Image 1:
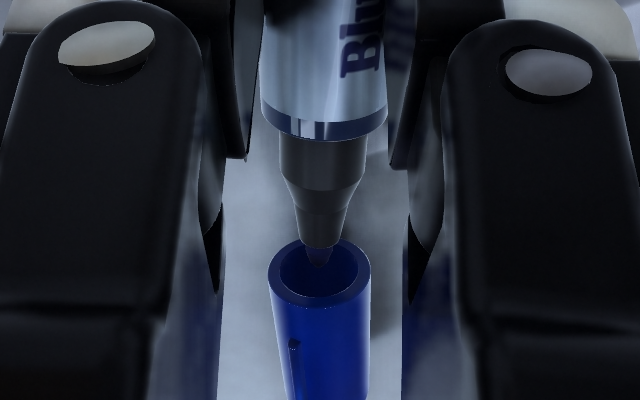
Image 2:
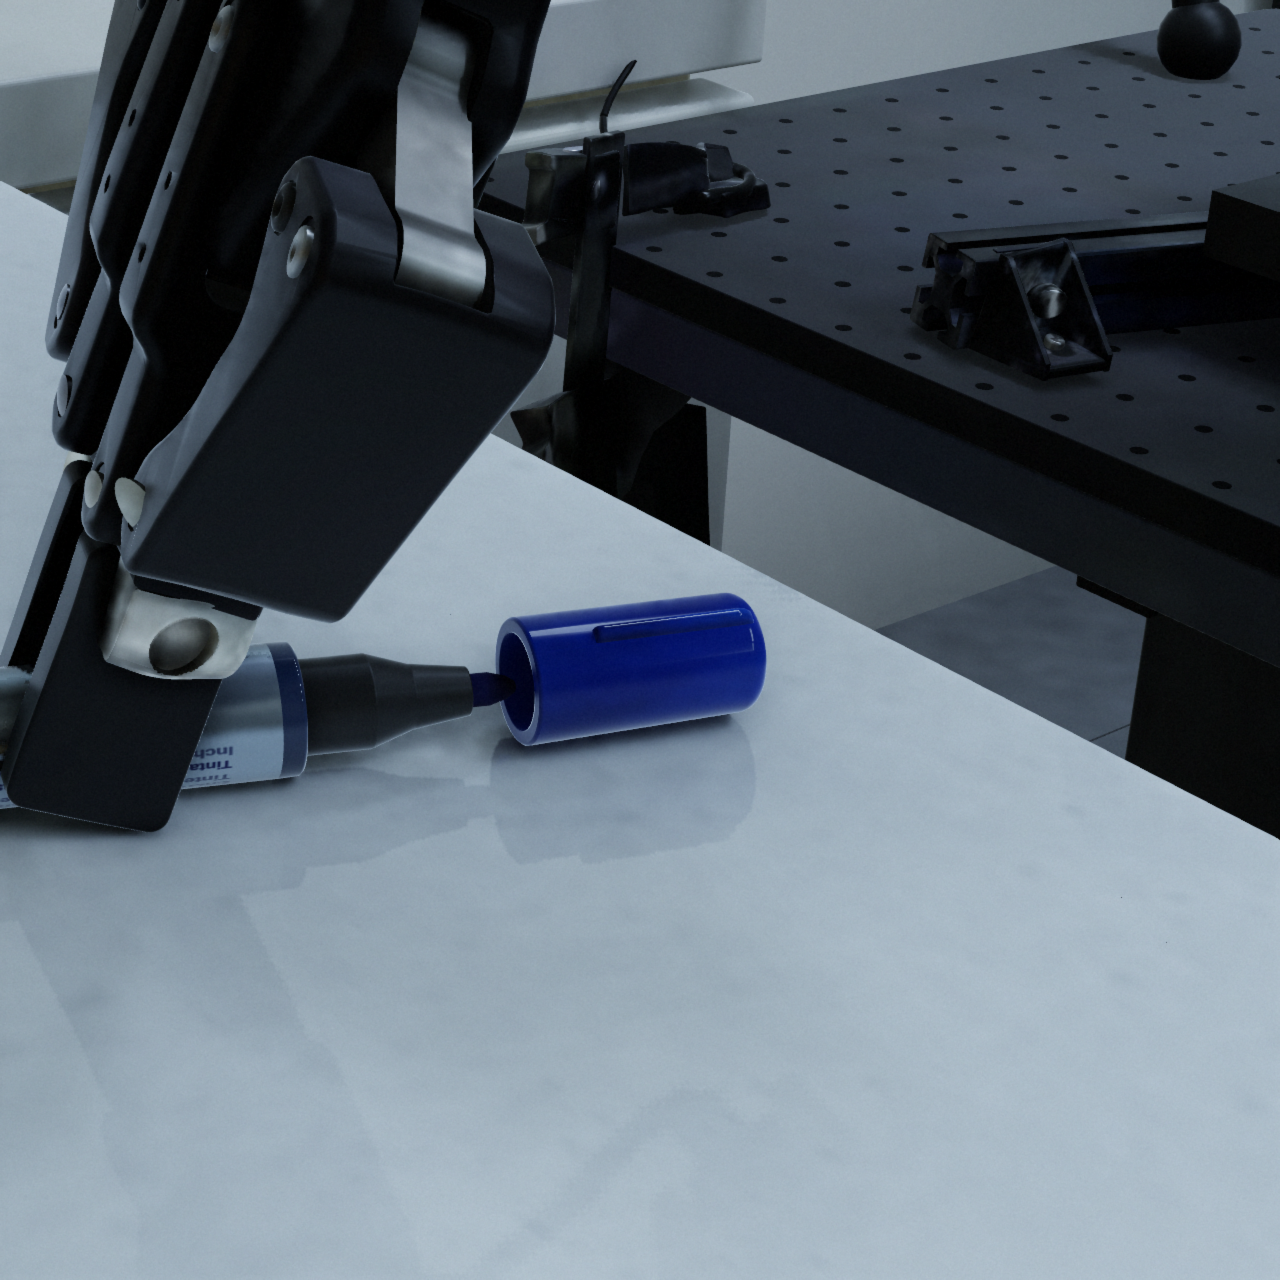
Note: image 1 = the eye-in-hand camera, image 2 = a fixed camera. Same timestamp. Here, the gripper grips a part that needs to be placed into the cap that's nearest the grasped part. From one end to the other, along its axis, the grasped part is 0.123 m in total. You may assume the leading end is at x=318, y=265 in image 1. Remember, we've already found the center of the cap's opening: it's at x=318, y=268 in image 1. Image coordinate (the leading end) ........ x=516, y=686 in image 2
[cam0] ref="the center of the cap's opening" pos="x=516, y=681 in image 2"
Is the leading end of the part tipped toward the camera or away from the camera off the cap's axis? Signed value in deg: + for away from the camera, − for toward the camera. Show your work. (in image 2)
Leading end at x=516, y=686
30 mm back along its center line: x=300, y=707
If it were straight, that would be at x=304, y=714
The difference has a component of 4.2 px away from the camera
At about 1.95 px/mm, that's 4.2 / 1.95 = 2.2 mm
Its back end leans asin(2.2 / 30) = 4° that way, so its leading end points toward the camera
Final answer: -4
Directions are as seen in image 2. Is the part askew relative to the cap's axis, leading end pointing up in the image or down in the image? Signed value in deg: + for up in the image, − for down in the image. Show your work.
Leading end at x=516, y=686
30 mm back along its center line: x=300, y=707
If it were straight, that would be at x=304, y=714
The difference has a component of 8.0 px up in the image
At about 7.5 px/mm, that's 8.0 / 7.5 = 1.1 mm
Its back end leans asin(1.1 / 30) = 2° that way, so its leading end points down in the image
Final answer: -2
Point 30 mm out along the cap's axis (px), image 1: x=308, y=117
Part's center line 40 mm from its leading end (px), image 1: x=326, y=49
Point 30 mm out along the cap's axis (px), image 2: x=305, y=710
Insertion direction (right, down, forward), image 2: [0.92, -0.12, 0.37]
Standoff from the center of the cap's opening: 0.1 mm
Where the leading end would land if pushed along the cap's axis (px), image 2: x=516, y=685
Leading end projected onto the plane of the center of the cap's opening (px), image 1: x=318, y=266
